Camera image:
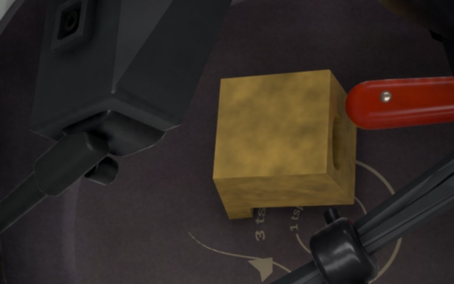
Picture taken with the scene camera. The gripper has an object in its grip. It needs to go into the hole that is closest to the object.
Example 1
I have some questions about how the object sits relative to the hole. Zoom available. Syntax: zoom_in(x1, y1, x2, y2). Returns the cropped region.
zoom_in(264, 20, 454, 210)
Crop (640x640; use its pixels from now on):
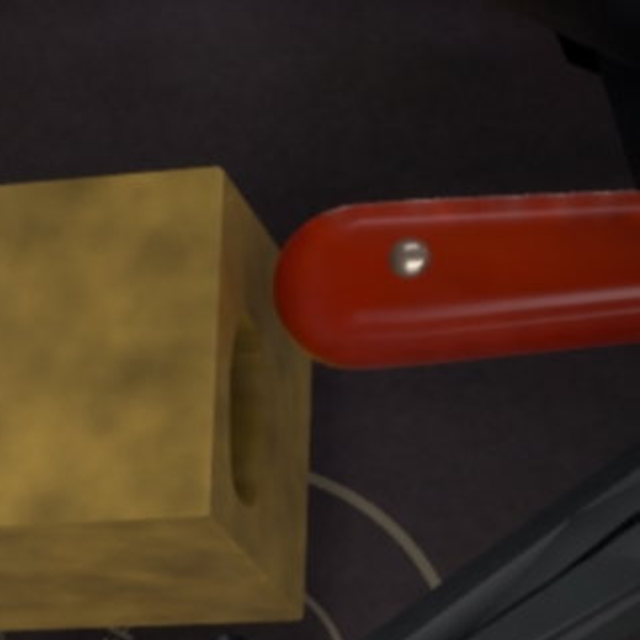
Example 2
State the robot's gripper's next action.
Swing the object's tail end 2.1 deg nearer to the camera, pivoting on its leading end. Move the object 0.0132 m toward the bottom of the picture and 0.0057 m nearer to the camera. Then guide it straight in.
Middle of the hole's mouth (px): (246, 408)
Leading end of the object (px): (274, 293)
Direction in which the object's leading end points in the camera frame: [-0.94, 0.06, 0.34]
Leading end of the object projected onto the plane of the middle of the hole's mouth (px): (251, 294)
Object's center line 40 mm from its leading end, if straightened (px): (620, 267)
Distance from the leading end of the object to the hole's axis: 0.0143 m
